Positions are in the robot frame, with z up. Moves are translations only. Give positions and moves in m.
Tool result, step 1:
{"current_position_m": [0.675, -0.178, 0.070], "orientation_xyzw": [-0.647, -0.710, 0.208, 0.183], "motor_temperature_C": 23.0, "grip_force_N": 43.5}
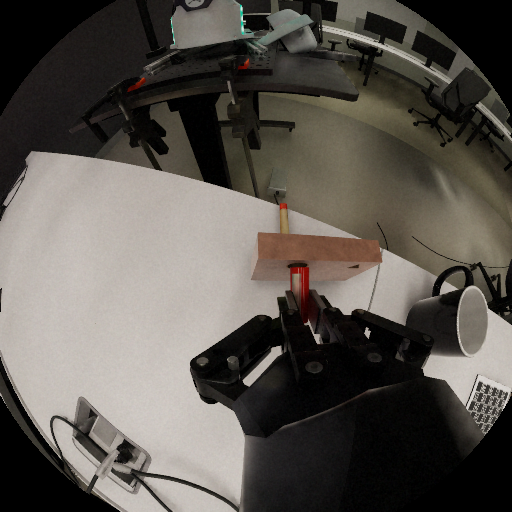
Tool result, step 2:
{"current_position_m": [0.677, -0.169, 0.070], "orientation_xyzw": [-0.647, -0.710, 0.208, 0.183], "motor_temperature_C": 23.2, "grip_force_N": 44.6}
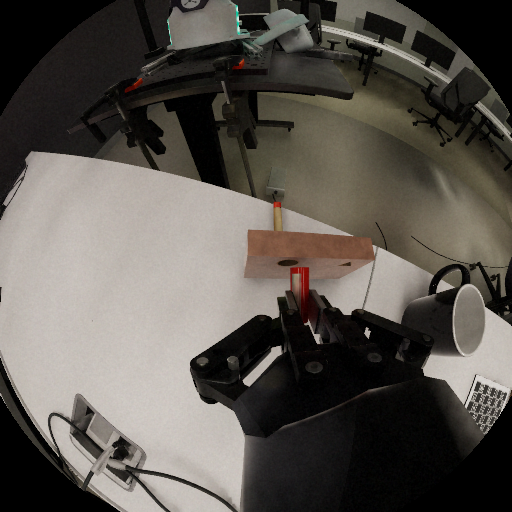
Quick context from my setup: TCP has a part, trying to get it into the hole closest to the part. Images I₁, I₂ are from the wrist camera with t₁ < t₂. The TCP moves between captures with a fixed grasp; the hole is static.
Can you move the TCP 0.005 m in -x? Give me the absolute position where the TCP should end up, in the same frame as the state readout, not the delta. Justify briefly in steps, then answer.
Now at [0.677, -0.169, 0.070]
Move by [-0.005, 0.000, 0.000]
x: 0.677 - 0.005 = 0.672
y: -0.169 + 0.000 = -0.169
z: 0.070 + 0.000 = 0.070
So: [0.672, -0.169, 0.070]
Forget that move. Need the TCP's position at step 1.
[0.675, -0.178, 0.070]
